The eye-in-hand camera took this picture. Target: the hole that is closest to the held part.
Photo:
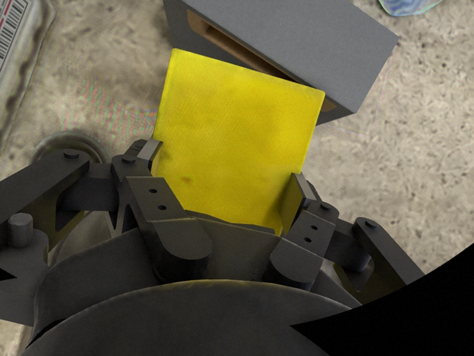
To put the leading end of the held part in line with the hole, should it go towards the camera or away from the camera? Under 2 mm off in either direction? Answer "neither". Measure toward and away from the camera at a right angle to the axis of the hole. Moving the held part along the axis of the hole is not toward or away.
away
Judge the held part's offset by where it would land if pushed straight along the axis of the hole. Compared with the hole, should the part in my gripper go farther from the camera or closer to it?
It should go farther from the camera.
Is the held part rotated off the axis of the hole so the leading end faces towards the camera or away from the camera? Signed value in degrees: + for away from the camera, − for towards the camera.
-14.1
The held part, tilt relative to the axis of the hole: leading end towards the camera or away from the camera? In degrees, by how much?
14.1 degrees towards
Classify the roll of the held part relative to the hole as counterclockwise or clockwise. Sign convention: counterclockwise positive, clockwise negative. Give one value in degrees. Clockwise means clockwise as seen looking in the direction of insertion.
-4.2
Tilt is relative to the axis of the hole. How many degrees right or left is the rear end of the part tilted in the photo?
15.9° right.
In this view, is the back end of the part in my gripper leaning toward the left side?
No
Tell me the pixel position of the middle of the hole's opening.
[261, 65]
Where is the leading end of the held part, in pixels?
[251, 70]
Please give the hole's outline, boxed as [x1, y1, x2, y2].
[200, 20, 322, 104]
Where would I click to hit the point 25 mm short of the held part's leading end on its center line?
[237, 121]
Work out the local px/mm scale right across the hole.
1.8
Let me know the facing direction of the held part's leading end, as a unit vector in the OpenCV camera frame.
[0.26, -0.93, -0.24]
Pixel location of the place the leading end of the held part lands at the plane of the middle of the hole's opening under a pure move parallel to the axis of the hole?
[264, 48]
